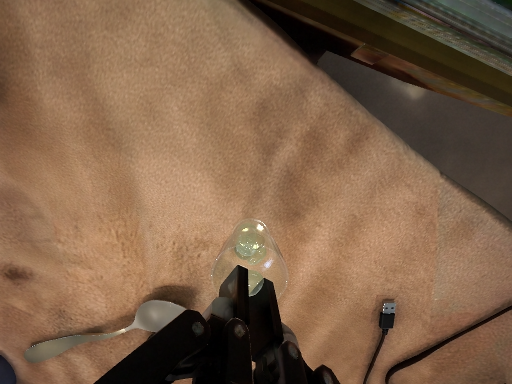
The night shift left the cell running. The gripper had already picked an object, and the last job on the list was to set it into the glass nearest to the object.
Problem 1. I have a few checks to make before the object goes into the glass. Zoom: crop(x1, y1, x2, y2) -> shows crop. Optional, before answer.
crop(160, 190, 300, 330)
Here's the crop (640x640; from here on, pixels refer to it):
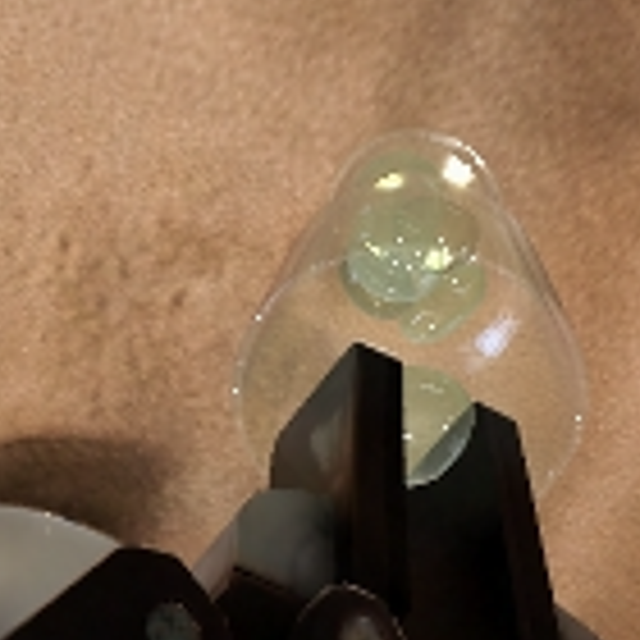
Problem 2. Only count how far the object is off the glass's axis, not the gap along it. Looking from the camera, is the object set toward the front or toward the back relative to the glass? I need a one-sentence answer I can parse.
It is set toward the front.
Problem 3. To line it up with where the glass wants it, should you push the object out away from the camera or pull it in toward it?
Push out
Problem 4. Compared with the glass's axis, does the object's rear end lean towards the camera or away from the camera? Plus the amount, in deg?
away, 2 deg
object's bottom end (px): (406, 407)
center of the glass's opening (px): (410, 402)
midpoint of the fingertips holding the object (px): (393, 428)
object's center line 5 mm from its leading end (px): (406, 434)
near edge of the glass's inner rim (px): (414, 252)
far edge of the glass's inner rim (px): (406, 537)
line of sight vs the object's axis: 41 deg
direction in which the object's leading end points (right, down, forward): [-0.03, -0.33, 0.94]
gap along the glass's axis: 4.1 mm
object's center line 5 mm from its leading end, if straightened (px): (405, 433)
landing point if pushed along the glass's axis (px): (407, 388)
